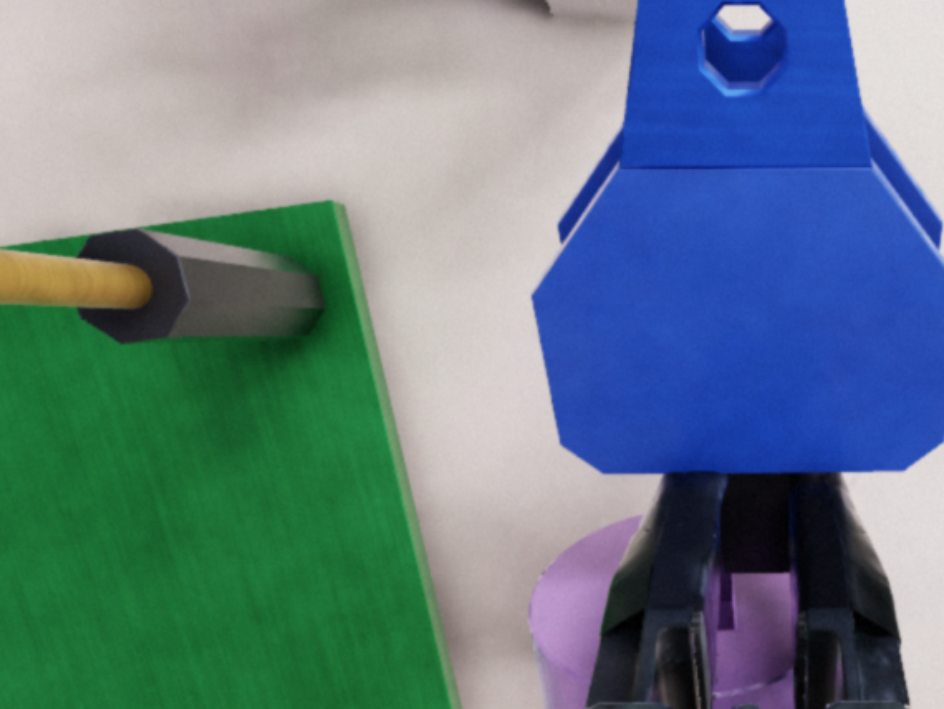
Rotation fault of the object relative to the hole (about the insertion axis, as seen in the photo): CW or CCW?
CW
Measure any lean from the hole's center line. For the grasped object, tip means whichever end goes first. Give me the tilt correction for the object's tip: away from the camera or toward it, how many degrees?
Toward the camera, 11°
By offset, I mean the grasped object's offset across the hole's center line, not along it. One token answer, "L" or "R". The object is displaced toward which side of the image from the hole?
R
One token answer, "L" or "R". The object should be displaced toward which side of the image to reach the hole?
L
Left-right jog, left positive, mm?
12.5 mm
